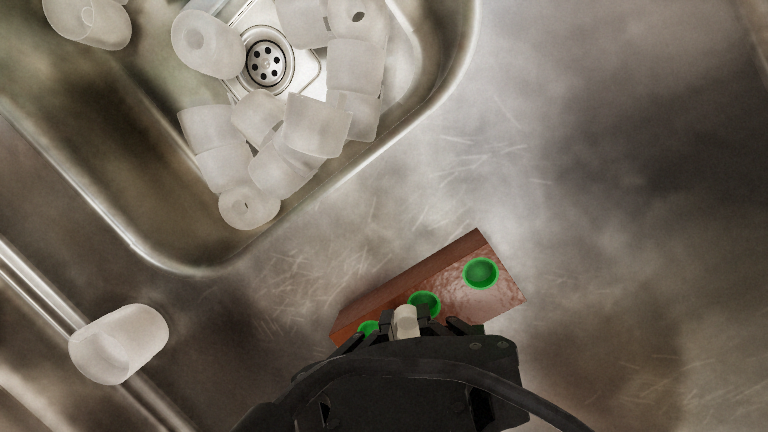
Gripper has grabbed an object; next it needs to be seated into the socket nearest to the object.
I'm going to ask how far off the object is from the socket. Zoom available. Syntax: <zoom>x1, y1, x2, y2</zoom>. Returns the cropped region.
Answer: <zoom>340, 270, 440, 370</zoom>
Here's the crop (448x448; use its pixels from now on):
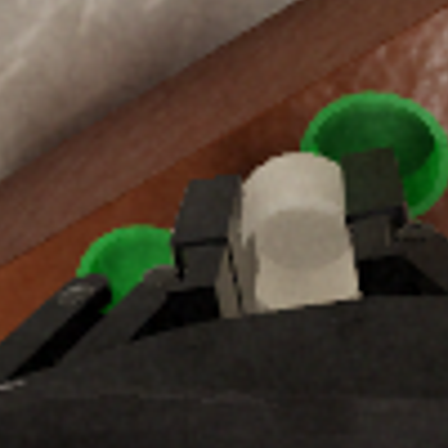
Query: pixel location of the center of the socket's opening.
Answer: (375, 159)
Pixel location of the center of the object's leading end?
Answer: (301, 212)
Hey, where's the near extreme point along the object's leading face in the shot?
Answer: (301, 149)
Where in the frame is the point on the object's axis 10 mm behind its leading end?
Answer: (302, 248)
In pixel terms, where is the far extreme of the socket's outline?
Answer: (375, 217)
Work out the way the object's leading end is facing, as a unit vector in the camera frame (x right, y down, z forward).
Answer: [0.08, -0.12, 0.99]
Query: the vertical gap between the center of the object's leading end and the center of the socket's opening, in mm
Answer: 10.4 mm
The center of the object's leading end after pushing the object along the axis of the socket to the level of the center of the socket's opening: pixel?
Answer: (303, 171)
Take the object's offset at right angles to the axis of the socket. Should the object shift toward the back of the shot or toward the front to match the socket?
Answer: Toward the front
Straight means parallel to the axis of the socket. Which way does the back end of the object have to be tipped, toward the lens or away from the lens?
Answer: Away from the lens
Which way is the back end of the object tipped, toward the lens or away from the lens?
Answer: Toward the lens
